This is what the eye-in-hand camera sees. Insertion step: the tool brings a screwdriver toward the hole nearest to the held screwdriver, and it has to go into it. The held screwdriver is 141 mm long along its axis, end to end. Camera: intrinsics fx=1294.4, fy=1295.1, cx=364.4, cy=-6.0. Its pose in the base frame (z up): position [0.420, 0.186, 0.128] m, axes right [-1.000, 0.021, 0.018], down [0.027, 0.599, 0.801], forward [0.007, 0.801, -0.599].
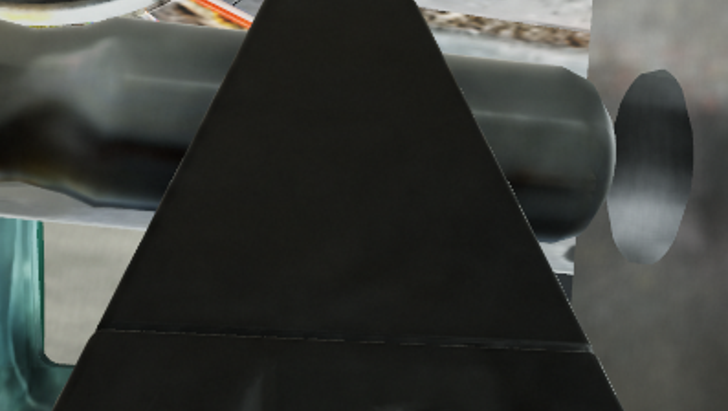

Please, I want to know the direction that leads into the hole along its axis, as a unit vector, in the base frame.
[-0.96, 0.29, 0.00]
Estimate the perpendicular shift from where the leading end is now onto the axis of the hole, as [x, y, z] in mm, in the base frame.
[-1.0, -3.2, 1.8]
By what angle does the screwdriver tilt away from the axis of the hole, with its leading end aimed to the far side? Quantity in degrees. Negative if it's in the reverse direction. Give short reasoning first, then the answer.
If it were straight, the screwdriver would be seen about 66° from end-on
It's seen about 68° from end-on
Its tail end leans 68 - 66 = 2° to the far side, so its leading end points to the near side
Answer: -2
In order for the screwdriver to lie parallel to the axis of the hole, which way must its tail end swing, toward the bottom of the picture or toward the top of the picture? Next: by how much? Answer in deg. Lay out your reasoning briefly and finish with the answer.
Leading end at [595, 162]
30 mm back along its center line: [236, 117]
If it were straight, that would be at [238, 117]
The difference has a component of 0.4 px toward the top of the picture
At about 12.91 px/mm, that's 0.4 / 12.91 = 0.0 mm
Its tail end leans asin(0.0 / 30) = 0° that way
Answer: 0°
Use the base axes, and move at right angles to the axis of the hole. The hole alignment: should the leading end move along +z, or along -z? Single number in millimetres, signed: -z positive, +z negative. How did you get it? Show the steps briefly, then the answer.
Move toward the bottom of the picture ≈ -0.2 mm, along [0.15, 0.50, 0.85]
Move to the far side ≈ -3.8 mm, along [0.24, 0.82, -0.53]
z: -0.2 × 0.85 + -3.8 × -0.53 = 1.8 mm
Answer: -1.8
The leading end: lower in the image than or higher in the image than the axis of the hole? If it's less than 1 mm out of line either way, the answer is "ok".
ok
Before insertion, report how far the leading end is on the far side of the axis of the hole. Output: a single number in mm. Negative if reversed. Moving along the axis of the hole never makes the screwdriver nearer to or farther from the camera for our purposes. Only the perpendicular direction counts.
3.8
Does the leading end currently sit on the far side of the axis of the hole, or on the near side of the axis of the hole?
Far side
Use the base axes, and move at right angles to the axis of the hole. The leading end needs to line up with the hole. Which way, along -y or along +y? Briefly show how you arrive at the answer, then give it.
Move toward the bottom of the picture ≈ -0.2 mm, along [0.15, 0.50, 0.85]
Move to the far side ≈ -3.8 mm, along [0.24, 0.82, -0.53]
y: -0.2 × 0.5 + -3.8 × 0.82 = -3.2 mm
Answer: -y
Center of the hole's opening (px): [646, 166]
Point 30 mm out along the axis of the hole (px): [281, 120]
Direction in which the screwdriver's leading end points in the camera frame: [0.97, 0.14, 0.20]
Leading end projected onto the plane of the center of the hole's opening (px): [625, 166]
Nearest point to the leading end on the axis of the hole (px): [614, 162]
